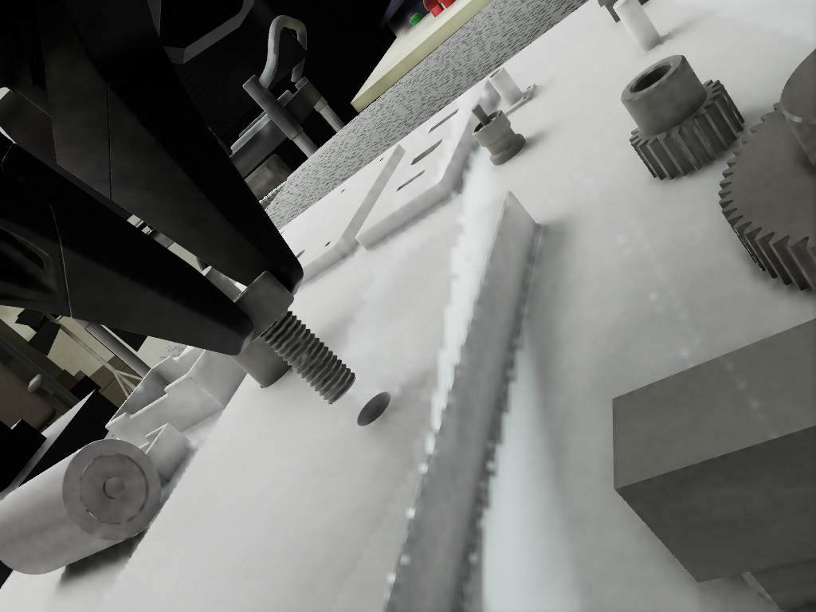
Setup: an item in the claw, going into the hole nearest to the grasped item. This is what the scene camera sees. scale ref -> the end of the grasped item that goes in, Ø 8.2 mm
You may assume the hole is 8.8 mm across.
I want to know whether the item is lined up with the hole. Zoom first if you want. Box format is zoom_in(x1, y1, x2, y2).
zoom_in(220, 230, 420, 430)
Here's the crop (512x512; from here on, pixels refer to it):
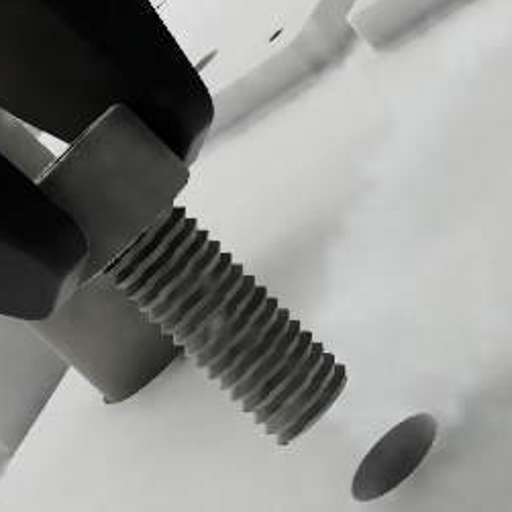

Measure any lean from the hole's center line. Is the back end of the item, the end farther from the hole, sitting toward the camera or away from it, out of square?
Away from it

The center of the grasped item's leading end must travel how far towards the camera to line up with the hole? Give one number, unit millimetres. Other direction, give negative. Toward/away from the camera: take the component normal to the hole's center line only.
+1

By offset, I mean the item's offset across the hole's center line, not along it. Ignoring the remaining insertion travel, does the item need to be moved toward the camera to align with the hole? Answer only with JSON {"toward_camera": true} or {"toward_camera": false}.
{"toward_camera": true}

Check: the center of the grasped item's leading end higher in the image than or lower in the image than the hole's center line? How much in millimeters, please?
lower, 2 mm
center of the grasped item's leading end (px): (314, 408)
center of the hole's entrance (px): (393, 455)
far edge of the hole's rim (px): (377, 440)
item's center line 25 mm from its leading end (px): (89, 188)
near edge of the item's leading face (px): (323, 417)
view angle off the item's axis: 77°
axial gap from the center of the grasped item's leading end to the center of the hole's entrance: 7 mm
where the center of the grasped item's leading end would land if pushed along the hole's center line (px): (373, 466)
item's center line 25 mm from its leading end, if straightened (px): (92, 193)
